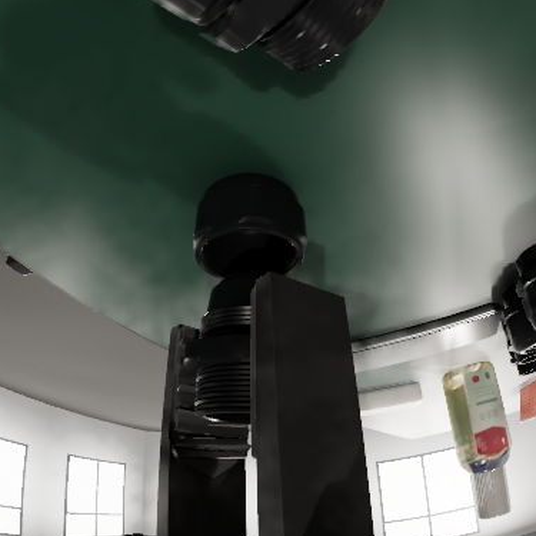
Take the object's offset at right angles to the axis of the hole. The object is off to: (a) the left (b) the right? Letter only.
b
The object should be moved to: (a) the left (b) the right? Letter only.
a
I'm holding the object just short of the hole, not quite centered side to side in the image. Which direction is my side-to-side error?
Rightward.
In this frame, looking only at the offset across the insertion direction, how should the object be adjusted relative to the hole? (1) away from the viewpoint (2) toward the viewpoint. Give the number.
2
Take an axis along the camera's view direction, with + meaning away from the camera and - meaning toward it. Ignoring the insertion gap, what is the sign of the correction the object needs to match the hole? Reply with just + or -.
-
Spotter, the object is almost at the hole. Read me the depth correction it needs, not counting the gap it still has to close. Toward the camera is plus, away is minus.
+3.3 mm
